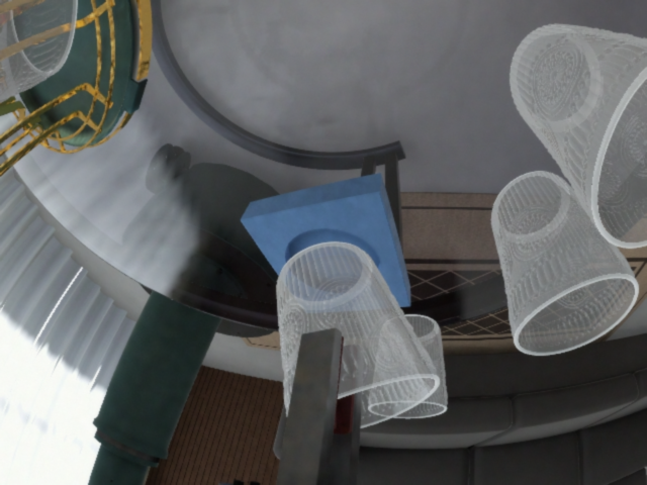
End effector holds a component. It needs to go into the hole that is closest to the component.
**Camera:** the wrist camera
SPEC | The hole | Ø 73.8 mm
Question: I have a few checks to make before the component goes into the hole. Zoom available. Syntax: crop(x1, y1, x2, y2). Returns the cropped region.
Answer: crop(220, 180, 520, 480)
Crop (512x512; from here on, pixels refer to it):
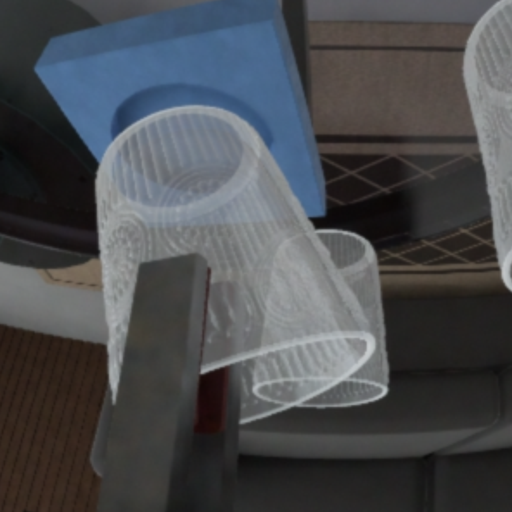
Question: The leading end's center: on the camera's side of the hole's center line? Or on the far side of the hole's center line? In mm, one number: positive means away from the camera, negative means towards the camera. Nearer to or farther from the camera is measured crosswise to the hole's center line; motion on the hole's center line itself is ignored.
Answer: -10.9
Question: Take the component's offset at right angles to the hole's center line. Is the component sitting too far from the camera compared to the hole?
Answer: No
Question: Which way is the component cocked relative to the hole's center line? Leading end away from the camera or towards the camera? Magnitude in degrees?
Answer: away, 8°
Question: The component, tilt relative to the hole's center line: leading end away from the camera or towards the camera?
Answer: away
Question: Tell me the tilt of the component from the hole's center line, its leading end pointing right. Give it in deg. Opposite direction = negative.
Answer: -22
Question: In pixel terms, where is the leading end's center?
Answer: (178, 164)
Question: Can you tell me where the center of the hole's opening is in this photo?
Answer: (191, 144)
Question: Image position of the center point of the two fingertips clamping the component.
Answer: (193, 278)
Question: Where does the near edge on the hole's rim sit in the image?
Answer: (203, 85)
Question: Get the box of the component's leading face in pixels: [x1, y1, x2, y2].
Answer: [100, 103, 253, 214]
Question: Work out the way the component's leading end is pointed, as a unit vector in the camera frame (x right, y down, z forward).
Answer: [-0.22, -0.63, 0.74]
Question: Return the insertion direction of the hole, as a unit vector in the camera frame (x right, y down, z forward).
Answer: [0.17, -0.70, 0.69]
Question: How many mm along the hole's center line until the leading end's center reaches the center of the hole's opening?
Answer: 20.5 mm
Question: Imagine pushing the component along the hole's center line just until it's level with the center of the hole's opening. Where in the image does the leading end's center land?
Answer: (186, 127)
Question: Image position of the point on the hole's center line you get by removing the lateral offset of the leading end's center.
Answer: (183, 181)
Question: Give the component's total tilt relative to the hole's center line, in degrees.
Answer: 23°
